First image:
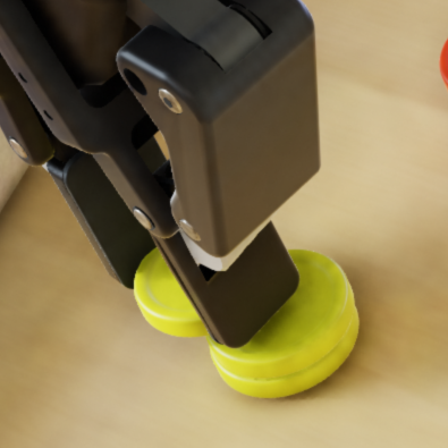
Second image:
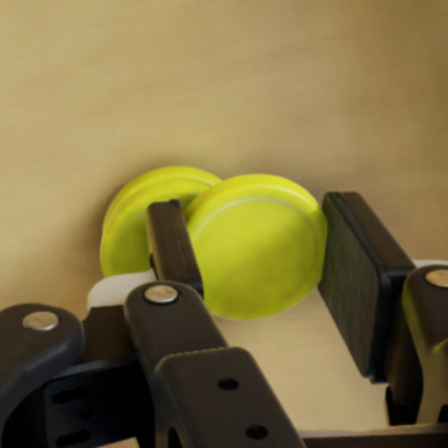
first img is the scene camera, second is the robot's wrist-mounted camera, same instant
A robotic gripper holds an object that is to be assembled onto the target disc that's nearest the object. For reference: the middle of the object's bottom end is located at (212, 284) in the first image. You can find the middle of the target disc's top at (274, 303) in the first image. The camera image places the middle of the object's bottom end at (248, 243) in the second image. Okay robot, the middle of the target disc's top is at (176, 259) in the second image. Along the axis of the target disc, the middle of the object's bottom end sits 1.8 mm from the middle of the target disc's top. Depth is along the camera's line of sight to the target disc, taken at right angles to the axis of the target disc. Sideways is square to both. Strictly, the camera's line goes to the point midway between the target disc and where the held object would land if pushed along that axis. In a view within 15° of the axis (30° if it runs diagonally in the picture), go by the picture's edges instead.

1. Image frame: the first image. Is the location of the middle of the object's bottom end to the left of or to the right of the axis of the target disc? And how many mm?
10 mm left

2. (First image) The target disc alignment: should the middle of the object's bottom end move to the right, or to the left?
Right

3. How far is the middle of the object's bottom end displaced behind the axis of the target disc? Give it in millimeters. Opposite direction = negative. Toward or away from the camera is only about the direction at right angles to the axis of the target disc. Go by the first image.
12

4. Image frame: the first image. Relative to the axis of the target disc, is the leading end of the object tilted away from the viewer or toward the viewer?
Toward

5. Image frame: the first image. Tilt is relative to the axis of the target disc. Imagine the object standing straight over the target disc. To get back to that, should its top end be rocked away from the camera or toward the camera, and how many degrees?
Toward the camera, 2 degrees.

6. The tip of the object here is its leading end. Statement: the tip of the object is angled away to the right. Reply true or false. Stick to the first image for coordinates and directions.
false
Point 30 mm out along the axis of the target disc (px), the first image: (226, 205)
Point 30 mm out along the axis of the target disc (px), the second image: (189, 337)
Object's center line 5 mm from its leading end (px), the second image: (252, 255)
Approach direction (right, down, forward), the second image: [0.00, -0.50, 0.87]
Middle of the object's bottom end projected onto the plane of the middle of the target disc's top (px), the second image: (247, 239)
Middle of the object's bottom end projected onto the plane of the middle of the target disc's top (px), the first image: (215, 290)

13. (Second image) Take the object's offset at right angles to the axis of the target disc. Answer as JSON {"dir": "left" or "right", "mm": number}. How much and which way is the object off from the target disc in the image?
{"dir": "right", "mm": 15}
